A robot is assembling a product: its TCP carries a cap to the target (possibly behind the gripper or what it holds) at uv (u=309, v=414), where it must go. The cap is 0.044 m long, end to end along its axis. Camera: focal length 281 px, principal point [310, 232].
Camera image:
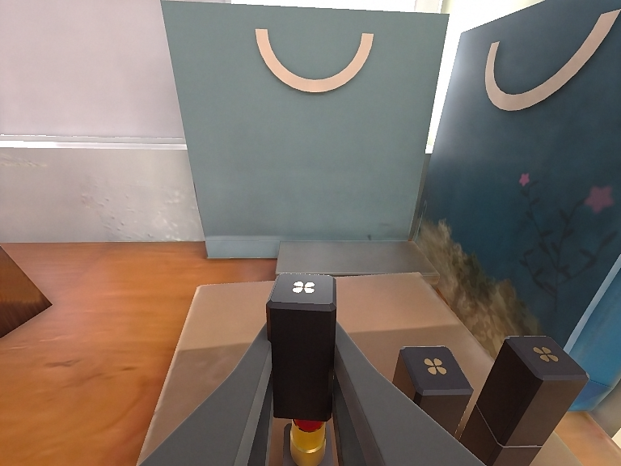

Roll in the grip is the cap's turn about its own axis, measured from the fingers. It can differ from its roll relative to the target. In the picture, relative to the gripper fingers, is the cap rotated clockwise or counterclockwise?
It's rotated clockwise.
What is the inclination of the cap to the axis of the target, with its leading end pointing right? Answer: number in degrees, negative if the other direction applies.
1
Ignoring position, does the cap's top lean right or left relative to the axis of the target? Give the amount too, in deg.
Left, 1 degree
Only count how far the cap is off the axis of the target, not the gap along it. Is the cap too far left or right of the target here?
left
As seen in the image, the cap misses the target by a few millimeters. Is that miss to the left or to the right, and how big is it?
To the left, 2.4 mm
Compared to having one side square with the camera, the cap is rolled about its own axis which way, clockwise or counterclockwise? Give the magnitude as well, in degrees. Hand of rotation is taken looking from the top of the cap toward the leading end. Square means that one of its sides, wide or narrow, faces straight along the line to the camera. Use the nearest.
Clockwise, 5 degrees
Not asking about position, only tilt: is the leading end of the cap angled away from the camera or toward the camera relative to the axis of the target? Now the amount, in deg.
Toward, 7 degrees
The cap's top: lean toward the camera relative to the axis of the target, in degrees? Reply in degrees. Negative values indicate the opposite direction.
-7
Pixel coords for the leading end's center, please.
[303, 393]
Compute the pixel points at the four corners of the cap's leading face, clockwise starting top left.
[280, 369], [331, 372], [331, 422], [269, 417]
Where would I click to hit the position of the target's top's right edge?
[326, 414]
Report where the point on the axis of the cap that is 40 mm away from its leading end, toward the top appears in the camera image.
[303, 297]
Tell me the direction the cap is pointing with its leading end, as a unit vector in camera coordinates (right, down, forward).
[-0.01, 0.95, 0.32]
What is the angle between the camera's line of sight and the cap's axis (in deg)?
42 degrees
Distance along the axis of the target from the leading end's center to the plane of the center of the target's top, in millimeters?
12.0 mm
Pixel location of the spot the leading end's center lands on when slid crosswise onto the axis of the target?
[309, 394]
